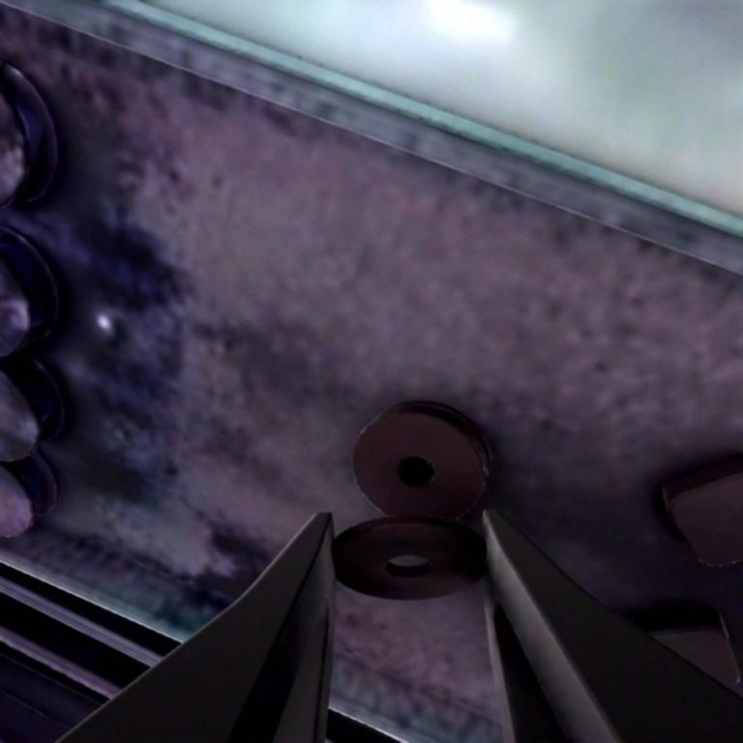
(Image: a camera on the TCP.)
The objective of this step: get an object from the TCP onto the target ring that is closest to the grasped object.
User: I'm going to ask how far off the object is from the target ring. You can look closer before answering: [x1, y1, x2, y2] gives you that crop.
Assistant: [190, 390, 540, 740]
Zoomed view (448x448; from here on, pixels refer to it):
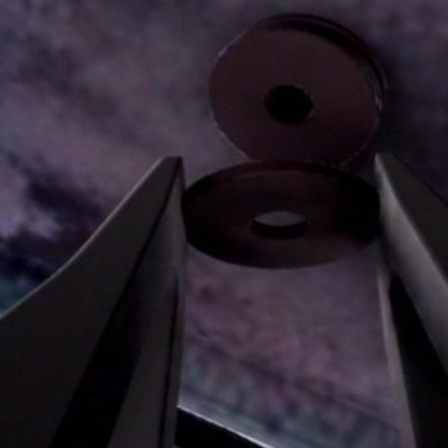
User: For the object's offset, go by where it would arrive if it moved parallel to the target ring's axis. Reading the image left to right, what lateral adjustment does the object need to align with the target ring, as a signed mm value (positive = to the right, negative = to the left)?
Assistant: -3.1 mm
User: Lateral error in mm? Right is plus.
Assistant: 3.1 mm
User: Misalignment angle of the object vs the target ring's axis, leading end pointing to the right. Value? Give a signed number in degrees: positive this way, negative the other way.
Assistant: -16
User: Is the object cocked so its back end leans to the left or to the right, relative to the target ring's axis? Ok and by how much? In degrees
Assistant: right, 16°
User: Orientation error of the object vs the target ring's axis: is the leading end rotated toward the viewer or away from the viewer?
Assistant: toward
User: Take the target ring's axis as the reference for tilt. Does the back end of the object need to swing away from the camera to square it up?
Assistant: No
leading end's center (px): (279, 211)
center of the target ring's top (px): (289, 105)
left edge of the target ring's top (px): (207, 80)
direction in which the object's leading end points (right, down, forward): [0.01, -0.72, 0.69]
